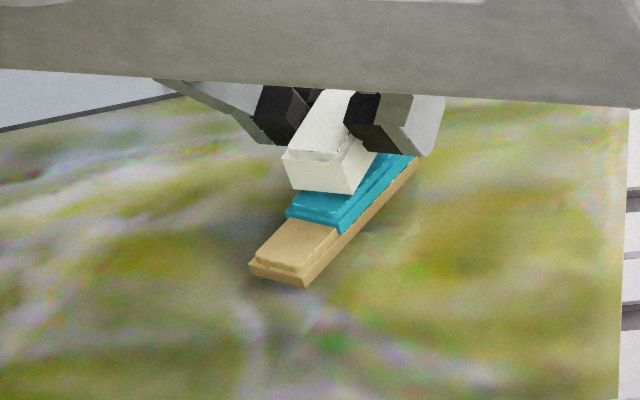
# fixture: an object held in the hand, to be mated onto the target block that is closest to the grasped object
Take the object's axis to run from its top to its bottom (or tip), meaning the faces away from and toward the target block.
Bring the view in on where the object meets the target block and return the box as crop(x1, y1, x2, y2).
crop(250, 100, 460, 310)
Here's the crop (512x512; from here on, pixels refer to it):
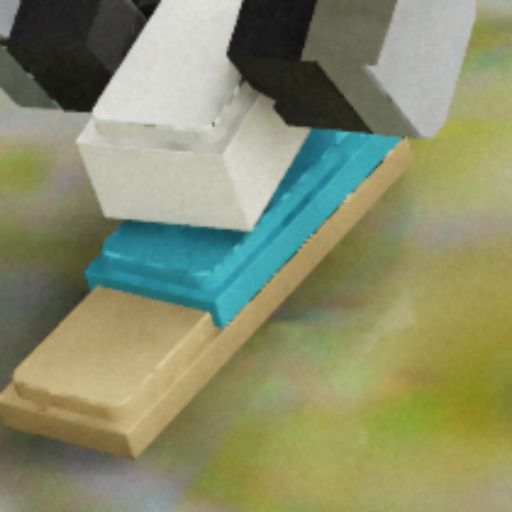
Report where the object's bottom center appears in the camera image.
(228, 140)
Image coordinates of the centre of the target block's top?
(238, 172)
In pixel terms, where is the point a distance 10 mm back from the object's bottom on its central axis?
(199, 60)
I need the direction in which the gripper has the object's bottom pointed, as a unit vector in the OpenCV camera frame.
[0.28, 0.73, 0.62]
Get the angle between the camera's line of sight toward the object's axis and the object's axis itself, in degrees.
52.4°
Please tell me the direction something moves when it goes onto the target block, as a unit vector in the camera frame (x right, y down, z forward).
[0.23, 0.79, 0.56]
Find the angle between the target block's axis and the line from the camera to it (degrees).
56.3°
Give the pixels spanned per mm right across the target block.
10.5
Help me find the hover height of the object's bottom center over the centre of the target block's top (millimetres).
3.8 mm
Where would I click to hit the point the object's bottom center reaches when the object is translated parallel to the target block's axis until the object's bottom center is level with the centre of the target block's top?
(237, 172)
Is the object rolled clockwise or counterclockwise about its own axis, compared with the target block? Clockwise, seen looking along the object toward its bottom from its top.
counterclockwise
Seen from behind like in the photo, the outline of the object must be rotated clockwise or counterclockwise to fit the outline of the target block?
clockwise
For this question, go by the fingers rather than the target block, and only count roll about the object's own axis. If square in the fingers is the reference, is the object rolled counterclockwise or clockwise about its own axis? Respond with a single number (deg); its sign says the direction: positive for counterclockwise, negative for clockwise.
-0.3
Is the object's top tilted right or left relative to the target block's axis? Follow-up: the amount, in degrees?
left, 3.2°
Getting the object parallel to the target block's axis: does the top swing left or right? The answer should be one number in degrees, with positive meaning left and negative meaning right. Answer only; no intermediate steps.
-3.2
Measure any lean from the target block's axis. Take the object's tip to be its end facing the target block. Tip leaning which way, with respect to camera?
Away from the camera.
